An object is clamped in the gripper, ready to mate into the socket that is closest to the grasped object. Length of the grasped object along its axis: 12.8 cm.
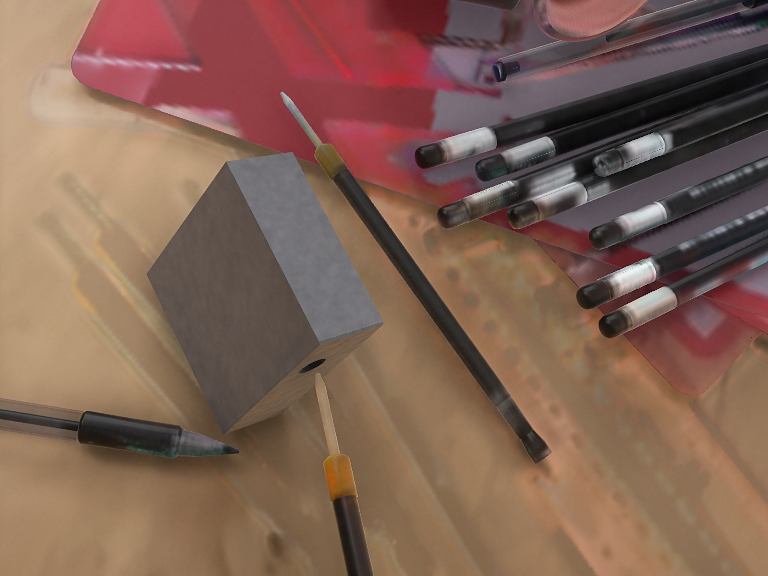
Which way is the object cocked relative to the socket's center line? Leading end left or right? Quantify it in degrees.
Right, 14 deg

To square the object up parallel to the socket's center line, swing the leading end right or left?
Left

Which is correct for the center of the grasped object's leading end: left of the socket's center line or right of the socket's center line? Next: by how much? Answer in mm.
0 mm

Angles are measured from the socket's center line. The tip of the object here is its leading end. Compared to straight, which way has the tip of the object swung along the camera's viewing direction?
Away from the camera

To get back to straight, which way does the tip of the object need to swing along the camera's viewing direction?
Toward the camera
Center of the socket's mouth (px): [312, 365]
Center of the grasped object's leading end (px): [317, 373]
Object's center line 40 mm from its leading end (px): [353, 543]
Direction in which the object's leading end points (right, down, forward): [-0.22, -0.89, 0.40]
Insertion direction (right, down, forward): [-0.46, -0.85, 0.24]
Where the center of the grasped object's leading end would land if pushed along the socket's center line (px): [313, 365]
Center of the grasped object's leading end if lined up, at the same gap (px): [316, 374]
